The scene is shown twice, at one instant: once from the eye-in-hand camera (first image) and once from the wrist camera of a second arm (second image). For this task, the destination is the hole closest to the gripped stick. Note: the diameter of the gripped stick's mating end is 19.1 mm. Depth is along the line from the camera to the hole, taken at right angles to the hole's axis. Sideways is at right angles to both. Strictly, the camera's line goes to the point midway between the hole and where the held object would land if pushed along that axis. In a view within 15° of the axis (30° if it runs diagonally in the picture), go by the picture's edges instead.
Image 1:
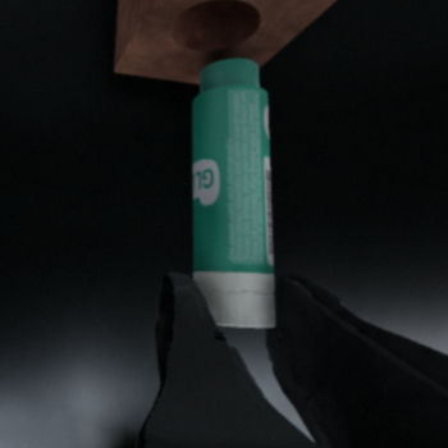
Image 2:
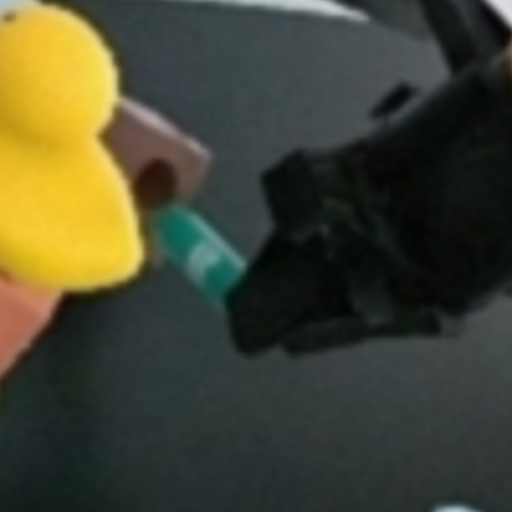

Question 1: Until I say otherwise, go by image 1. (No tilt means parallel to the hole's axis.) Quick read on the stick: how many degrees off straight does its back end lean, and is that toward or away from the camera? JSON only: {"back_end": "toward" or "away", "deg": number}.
{"back_end": "away", "deg": 4}
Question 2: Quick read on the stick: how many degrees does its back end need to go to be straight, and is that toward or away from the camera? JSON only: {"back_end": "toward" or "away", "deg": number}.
{"back_end": "toward", "deg": 4}
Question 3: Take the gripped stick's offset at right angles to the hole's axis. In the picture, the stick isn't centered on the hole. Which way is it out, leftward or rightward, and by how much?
Rightward, 3.7 mm
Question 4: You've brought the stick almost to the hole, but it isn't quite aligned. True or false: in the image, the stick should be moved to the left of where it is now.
True
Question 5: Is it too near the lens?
No
